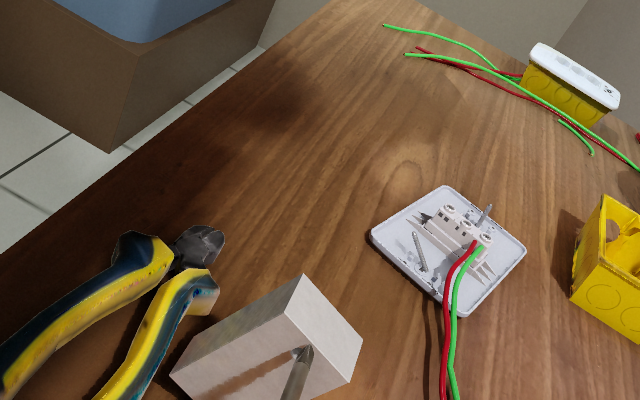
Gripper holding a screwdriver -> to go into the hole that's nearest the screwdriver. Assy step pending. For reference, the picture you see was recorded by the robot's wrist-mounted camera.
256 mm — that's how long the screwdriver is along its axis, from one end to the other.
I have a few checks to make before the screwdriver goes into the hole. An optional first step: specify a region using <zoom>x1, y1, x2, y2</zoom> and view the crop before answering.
<zoom>240, 280, 360, 400</zoom>
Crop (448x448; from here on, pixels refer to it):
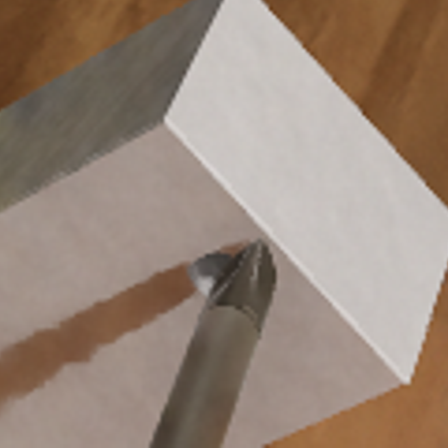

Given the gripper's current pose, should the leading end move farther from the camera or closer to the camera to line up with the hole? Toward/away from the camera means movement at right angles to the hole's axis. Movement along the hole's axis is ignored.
farther

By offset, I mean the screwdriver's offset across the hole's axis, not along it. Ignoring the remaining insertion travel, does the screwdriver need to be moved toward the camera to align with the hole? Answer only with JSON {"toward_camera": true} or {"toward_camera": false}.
{"toward_camera": false}

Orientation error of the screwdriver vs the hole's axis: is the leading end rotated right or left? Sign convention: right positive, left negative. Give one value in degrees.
-1

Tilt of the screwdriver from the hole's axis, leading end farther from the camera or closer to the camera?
farther

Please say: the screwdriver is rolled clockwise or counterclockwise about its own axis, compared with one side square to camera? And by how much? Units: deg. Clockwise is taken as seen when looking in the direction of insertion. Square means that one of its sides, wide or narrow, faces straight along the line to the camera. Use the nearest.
32 deg clockwise
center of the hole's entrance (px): [221, 278]
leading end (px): [261, 241]
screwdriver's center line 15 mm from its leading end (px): [227, 332]
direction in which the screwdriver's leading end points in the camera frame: [0.19, -0.35, 0.92]
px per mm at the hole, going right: 10.1
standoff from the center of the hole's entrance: 1 mm
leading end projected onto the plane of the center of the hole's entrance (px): [264, 234]
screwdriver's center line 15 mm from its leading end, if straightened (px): [215, 350]
